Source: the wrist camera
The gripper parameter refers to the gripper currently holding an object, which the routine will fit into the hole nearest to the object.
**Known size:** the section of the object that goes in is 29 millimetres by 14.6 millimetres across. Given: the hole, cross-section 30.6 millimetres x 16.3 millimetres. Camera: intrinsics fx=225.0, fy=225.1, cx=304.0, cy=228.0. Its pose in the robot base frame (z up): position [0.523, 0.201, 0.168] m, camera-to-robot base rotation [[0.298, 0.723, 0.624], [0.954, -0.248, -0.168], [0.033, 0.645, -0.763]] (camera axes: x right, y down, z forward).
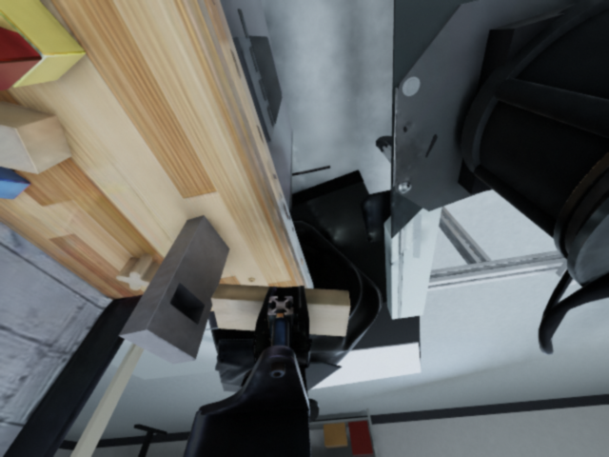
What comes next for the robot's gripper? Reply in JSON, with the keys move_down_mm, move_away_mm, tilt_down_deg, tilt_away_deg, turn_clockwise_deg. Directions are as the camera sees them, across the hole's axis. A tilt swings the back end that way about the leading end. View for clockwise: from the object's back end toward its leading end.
{"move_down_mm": -5.5, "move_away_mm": -2.2, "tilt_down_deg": -16, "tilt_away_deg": -10, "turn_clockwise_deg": -13}

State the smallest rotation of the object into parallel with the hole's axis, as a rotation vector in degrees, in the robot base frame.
[-7, 0, 17]

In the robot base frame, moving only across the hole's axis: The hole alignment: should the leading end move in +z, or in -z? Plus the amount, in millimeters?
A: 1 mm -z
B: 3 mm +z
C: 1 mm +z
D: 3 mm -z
D

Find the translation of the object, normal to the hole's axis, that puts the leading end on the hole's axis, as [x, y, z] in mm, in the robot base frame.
[-5.1, 0.0, -3.1]

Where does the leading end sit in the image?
(218,306)

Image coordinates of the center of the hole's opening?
(189,304)

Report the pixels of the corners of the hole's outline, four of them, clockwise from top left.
(179,282), (204,304), (198,325), (169,303)

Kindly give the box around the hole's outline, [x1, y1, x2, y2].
[169, 282, 204, 325]

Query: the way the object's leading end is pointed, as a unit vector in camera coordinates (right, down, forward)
[-1.00, -0.05, 0.07]

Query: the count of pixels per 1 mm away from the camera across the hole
1.0

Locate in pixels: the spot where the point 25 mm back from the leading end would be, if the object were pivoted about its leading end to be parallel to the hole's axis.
(251,299)

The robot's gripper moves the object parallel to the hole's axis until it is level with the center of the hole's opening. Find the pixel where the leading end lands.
(191,311)
